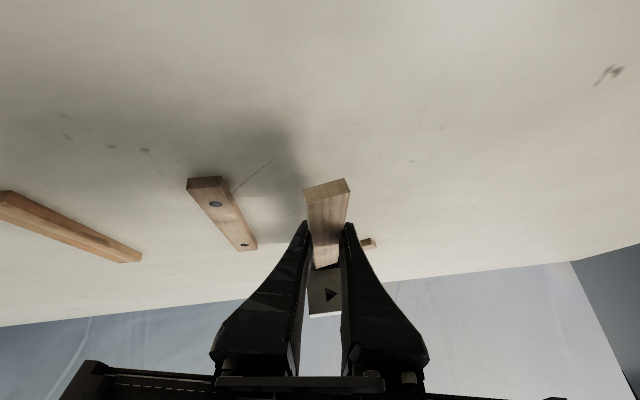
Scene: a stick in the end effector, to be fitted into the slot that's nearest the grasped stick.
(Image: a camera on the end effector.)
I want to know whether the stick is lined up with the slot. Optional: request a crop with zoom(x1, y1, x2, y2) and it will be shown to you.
zoom(290, 180, 390, 280)
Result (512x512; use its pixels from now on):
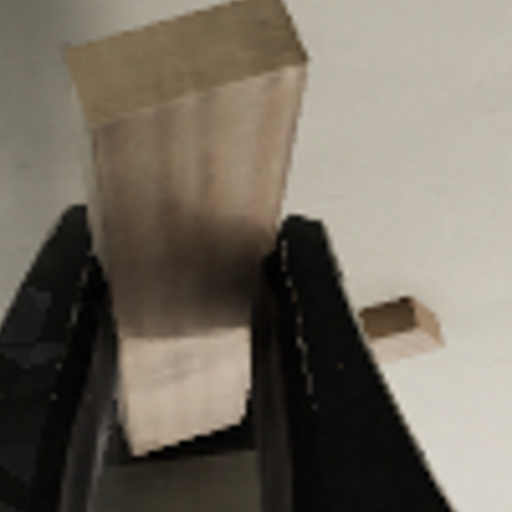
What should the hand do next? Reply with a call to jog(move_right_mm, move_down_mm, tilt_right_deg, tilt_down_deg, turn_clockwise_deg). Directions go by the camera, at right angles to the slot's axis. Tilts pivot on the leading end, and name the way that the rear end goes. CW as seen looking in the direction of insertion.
jog(0.4, -0.1, 1, 0, 11)
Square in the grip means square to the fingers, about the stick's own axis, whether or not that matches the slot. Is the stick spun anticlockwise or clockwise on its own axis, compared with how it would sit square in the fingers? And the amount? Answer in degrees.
Anticlockwise, 21.8 deg
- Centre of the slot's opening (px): [182, 417]
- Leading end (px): [180, 417]
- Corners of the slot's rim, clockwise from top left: [112, 393], [244, 378], [254, 443], [119, 458]
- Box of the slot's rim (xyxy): [112, 378, 254, 458]
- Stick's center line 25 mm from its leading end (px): [181, 370]
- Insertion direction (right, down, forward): [0.00, 0.48, 0.88]
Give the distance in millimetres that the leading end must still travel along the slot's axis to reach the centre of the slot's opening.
Can't tell exactly from nearly end-on: roughly 0 to 4 mm. A side view would settle it.
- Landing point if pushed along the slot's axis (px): [180, 418]
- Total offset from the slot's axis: 0.4 mm
